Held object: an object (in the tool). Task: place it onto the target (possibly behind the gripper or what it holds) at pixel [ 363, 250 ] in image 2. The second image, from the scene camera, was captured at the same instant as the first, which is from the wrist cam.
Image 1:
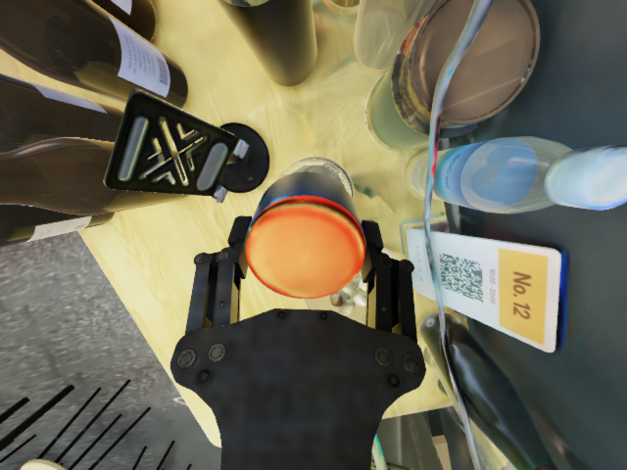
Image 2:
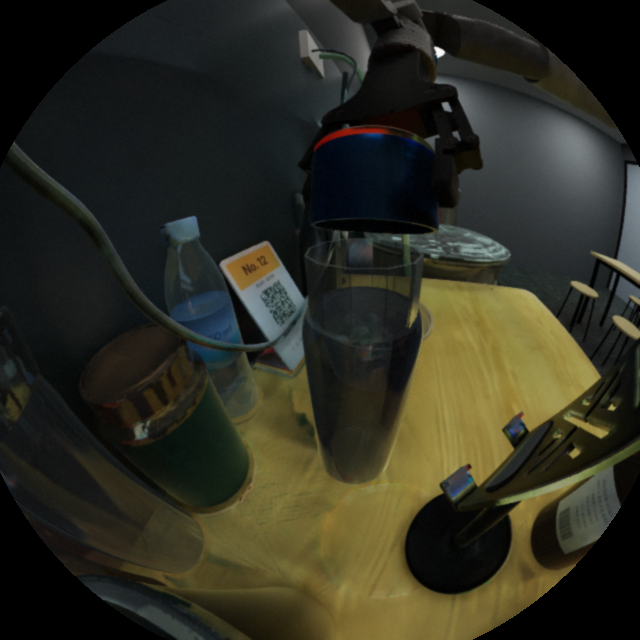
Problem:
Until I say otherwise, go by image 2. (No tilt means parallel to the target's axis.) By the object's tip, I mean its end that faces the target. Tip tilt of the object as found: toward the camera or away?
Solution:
As found, the tip is tilted 16° toward the camera.
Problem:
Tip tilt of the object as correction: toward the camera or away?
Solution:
As correction, the tip should be tilted 16° away from the camera.
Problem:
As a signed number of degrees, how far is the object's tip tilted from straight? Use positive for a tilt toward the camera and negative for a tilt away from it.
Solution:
+16°
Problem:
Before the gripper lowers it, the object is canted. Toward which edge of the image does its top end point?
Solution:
Right
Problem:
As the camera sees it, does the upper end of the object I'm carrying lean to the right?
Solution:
Yes
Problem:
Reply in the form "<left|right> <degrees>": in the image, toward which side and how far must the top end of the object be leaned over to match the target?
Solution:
left 2
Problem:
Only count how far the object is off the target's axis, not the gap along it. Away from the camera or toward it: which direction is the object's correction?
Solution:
Toward the camera.
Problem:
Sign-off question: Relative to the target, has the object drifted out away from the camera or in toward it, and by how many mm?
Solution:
Out away from the camera, 7.7 mm
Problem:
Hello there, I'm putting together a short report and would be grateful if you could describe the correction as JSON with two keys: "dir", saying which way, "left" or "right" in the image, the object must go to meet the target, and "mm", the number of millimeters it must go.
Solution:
{"dir": "left", "mm": 5.0}
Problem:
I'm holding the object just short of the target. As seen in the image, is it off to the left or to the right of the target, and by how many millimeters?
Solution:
To the right, 5.0 mm
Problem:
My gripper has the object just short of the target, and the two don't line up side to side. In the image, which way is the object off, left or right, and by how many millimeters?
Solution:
Right, 5.0 mm
